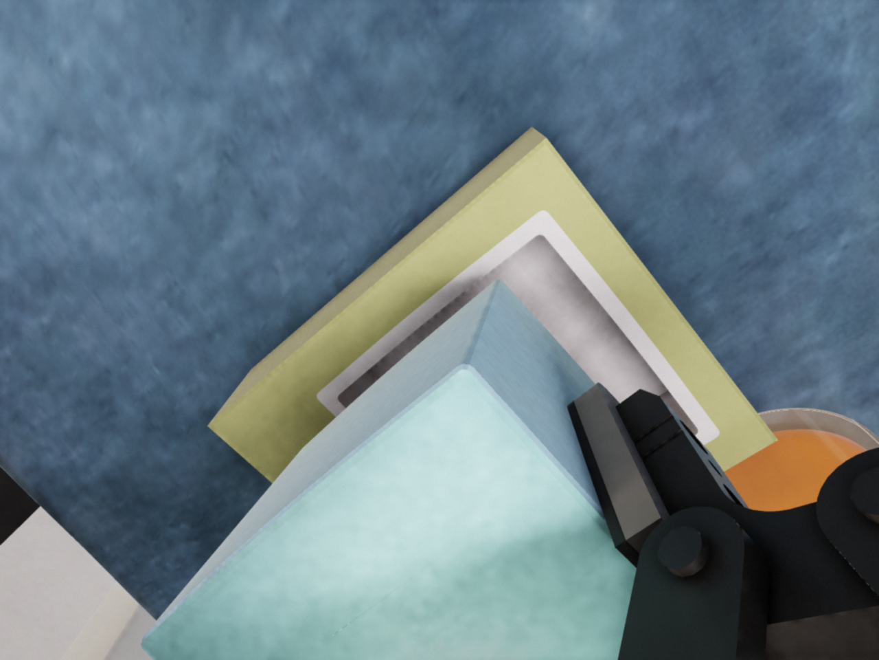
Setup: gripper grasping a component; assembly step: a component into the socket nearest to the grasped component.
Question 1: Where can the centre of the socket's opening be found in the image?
(516, 413)
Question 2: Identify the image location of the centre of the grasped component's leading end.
(487, 467)
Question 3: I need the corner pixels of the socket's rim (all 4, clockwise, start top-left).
(332, 396), (540, 230), (702, 430), (497, 556)
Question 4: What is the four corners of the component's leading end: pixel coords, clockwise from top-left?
(299, 446), (498, 273), (691, 490), (477, 630)
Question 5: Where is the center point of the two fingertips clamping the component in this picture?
(456, 537)
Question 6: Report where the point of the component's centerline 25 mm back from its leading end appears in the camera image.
(479, 522)
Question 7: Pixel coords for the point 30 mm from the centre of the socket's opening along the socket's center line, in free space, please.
(525, 479)
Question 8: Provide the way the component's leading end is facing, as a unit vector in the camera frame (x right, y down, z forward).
[0.15, -0.26, 0.96]
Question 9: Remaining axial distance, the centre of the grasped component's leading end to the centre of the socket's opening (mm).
17.0 mm
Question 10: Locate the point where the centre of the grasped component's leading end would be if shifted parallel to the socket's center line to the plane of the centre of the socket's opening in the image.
(485, 431)
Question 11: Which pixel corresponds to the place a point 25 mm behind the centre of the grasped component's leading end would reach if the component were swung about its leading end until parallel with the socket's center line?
(489, 535)
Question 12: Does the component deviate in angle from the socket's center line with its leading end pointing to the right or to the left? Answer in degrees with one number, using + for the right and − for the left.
+5
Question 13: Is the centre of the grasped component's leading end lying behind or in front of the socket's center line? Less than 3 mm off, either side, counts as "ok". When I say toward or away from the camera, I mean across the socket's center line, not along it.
Behind
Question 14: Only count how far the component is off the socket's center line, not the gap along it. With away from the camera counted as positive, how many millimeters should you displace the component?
-5.4 mm
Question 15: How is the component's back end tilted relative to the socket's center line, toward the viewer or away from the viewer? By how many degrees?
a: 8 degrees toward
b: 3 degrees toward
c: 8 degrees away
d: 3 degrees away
a
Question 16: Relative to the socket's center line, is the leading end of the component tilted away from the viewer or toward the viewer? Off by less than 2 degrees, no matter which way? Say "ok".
Away
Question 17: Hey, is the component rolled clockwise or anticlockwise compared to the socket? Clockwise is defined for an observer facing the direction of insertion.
Anticlockwise
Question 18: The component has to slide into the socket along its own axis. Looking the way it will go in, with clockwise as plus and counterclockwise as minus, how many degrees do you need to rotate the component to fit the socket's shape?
+2°
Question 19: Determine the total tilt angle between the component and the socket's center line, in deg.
9
